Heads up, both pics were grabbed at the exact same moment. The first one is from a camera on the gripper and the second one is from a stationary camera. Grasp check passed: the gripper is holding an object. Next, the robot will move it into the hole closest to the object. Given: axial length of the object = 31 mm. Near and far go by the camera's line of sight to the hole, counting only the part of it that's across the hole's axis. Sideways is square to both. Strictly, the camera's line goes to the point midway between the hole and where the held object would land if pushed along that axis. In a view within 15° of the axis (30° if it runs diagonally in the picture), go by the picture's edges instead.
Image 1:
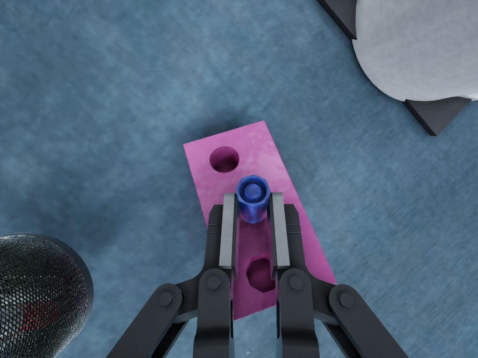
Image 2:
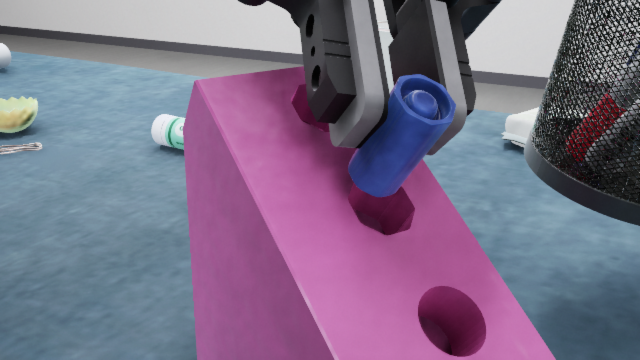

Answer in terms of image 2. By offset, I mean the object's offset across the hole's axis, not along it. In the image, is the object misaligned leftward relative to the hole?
Yes
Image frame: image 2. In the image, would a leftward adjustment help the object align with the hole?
No
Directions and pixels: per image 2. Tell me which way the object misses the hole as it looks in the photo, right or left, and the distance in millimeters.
Left, 7 millimeters
